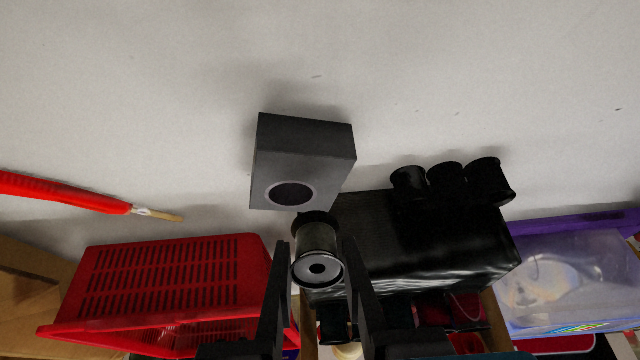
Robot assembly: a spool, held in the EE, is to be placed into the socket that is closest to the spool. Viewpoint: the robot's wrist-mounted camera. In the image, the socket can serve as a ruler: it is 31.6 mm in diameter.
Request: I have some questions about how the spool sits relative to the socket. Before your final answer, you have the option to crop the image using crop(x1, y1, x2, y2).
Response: crop(200, 110, 410, 320)
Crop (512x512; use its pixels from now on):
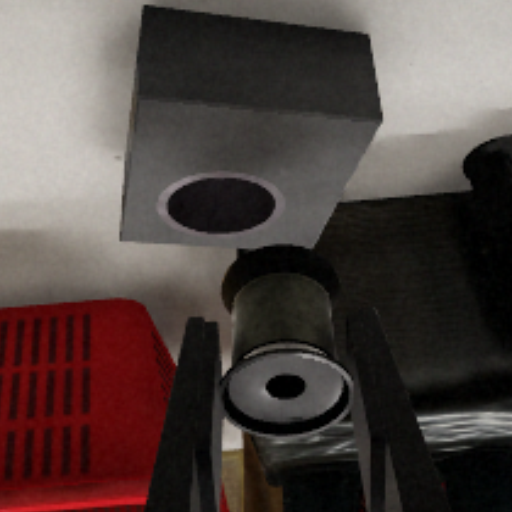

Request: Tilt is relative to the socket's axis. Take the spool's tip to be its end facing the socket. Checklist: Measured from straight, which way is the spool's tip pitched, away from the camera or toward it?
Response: The tip is pitched 19.2° away from the camera.

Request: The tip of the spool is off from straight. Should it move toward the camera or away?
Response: toward

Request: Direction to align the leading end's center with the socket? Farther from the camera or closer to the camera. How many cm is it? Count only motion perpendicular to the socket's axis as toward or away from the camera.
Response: Farther, 1.0 cm

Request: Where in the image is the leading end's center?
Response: [280, 288]

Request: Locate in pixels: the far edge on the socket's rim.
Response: [223, 233]

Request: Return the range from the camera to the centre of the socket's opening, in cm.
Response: 22.7 cm

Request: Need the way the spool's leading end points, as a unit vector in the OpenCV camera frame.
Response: [-0.05, -0.60, 0.80]

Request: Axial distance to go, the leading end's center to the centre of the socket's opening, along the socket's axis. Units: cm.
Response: 3.2 cm

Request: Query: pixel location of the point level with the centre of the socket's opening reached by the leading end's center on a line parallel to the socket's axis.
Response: [274, 186]
